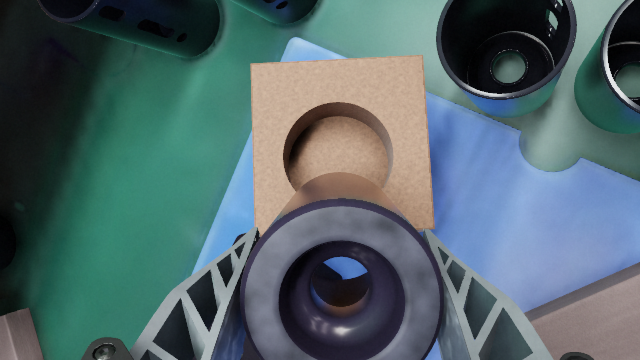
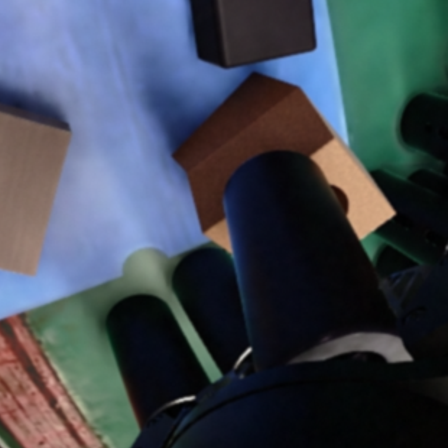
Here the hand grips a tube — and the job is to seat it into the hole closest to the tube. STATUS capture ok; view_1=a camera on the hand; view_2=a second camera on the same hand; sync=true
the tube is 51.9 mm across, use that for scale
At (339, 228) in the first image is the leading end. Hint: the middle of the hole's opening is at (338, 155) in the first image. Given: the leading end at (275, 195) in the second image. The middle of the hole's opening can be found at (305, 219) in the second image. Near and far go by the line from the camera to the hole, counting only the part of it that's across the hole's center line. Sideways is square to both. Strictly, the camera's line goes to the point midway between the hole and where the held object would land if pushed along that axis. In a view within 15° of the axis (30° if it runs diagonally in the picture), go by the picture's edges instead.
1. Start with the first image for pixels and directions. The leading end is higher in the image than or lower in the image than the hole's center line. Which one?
lower
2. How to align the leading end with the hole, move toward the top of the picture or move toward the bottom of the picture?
up
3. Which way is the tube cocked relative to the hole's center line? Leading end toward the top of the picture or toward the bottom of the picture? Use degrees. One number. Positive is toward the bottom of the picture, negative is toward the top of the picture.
-12
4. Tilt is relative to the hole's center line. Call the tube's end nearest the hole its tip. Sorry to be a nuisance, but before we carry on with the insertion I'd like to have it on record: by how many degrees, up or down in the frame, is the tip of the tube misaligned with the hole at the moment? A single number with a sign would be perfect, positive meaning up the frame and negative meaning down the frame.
+12°
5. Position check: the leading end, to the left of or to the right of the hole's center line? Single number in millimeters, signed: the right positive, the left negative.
0.6
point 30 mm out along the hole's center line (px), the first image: (337, 143)
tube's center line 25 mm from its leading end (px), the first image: (339, 238)
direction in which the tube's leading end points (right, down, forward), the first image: [0.03, -0.08, 1.00]
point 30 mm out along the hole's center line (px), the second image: (324, 259)
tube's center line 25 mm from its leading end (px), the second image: (286, 225)
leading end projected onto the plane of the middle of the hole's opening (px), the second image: (272, 188)
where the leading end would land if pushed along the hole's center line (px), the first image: (339, 228)
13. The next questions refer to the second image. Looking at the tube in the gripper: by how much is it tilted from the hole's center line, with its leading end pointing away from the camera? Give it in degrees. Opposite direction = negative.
11
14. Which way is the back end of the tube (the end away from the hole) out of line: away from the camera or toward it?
Toward it
